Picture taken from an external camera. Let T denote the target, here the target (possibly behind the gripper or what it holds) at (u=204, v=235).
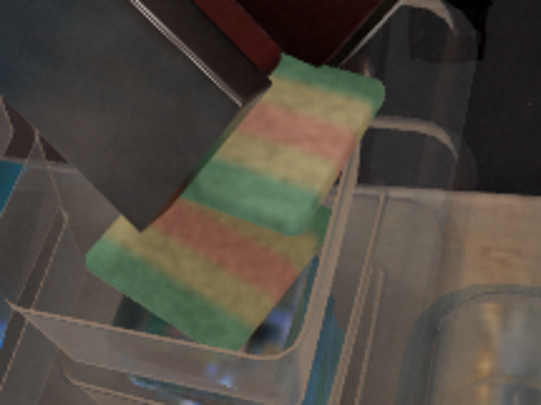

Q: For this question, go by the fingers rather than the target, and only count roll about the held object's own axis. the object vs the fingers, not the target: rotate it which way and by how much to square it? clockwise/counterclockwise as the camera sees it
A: clockwise, 13.4°

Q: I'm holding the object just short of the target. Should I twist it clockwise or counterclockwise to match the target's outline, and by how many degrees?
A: Clockwise, 11.0 degrees.

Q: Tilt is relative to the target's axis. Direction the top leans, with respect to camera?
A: Away from the camera.

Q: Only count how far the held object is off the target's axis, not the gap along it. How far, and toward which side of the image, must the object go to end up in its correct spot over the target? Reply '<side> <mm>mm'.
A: left 6.5mm

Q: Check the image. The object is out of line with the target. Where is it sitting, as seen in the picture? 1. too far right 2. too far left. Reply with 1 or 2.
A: 1

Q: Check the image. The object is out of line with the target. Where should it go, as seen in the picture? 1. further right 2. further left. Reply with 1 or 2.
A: 2

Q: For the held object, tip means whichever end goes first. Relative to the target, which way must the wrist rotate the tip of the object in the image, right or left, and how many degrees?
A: Right, 10.1 degrees
